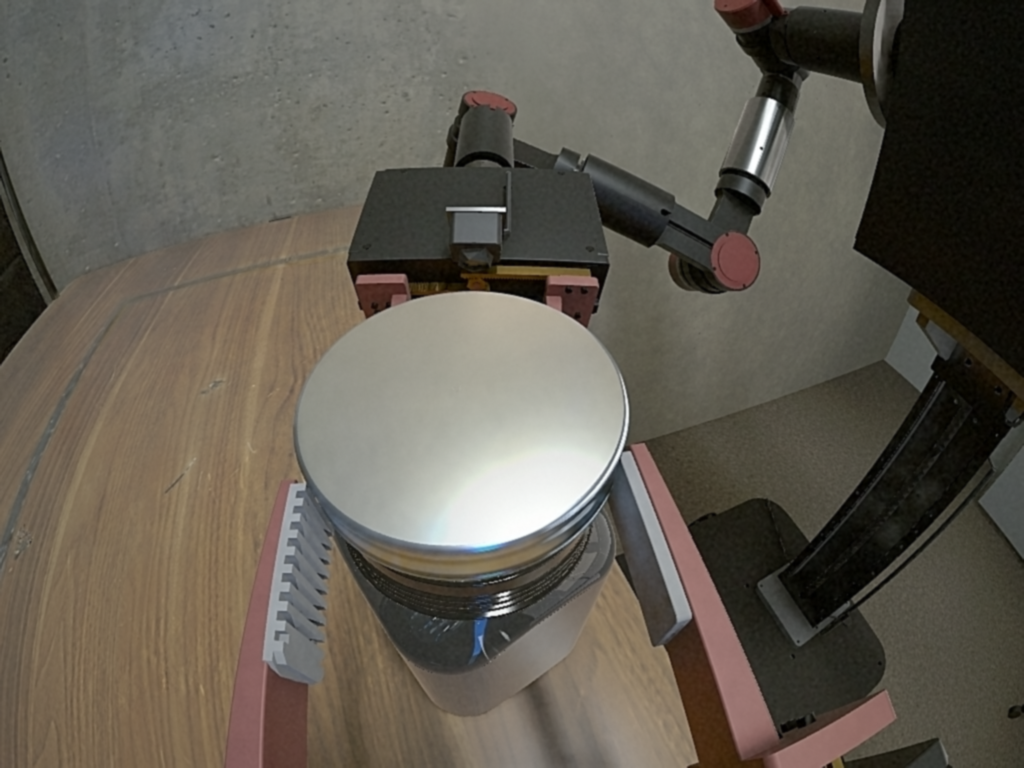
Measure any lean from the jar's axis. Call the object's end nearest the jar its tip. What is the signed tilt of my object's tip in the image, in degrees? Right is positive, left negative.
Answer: 3°
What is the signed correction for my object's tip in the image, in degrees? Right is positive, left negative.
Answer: -3°
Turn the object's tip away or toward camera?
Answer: toward
